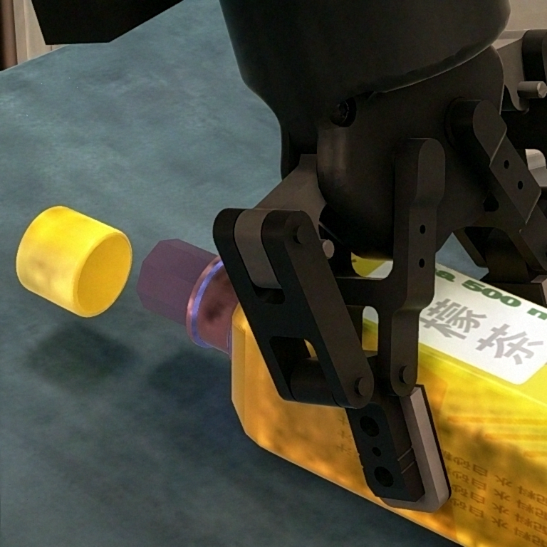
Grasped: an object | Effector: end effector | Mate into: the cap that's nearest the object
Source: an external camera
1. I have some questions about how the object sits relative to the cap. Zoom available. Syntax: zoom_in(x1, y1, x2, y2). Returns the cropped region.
zoom_in(60, 150, 330, 420)
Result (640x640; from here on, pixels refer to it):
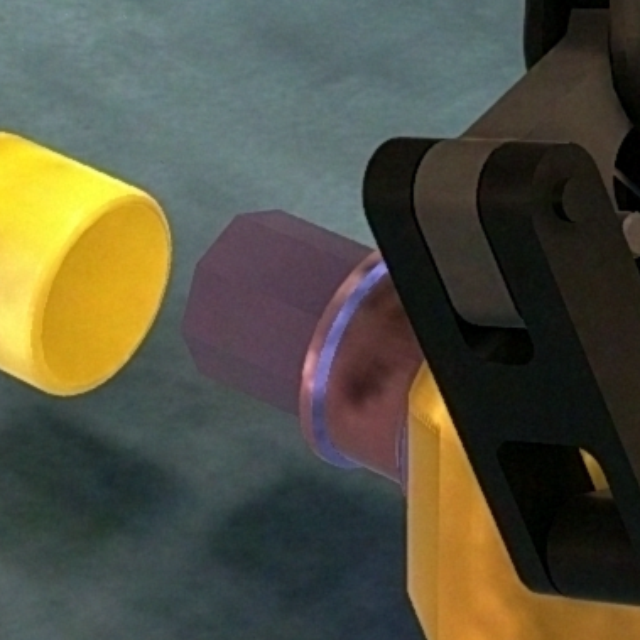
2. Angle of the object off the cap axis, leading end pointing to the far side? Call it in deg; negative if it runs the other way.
+1
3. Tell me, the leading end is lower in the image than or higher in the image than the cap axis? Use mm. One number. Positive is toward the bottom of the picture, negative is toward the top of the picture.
-8.2
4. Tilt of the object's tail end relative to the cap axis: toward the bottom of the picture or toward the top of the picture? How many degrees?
Up, 1°
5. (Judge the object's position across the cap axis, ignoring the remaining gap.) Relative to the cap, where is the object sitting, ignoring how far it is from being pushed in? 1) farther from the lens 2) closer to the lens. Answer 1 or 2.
1
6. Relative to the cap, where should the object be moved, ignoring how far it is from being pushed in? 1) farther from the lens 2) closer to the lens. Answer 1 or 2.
2
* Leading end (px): [238, 290]
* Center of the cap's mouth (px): [104, 295]
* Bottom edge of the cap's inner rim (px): [63, 383]
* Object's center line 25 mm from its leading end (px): [384, 356]
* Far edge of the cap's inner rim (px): [152, 317]
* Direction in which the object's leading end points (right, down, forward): [-0.80, -0.35, 0.49]
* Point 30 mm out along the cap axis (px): [280, 379]
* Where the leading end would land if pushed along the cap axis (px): [173, 260]
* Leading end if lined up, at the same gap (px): [170, 326]
